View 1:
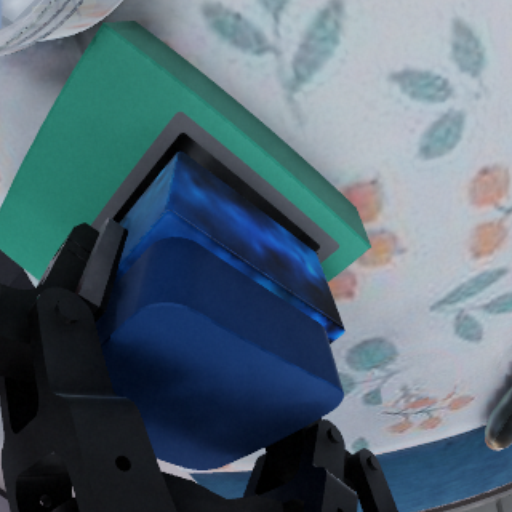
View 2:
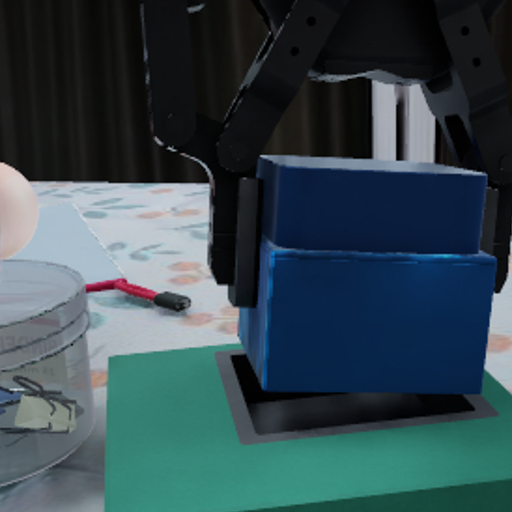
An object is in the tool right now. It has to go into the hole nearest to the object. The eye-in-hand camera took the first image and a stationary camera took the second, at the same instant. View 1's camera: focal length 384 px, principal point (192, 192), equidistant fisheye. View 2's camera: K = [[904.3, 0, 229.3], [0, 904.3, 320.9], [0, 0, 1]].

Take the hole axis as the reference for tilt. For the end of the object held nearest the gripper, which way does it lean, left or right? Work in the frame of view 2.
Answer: right

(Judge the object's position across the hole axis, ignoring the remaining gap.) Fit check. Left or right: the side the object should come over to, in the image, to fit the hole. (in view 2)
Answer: Left

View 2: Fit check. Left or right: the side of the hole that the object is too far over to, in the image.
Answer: Right

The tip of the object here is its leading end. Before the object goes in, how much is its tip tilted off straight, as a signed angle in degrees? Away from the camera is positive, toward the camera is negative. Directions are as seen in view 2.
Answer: -6°

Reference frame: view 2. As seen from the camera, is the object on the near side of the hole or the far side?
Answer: near
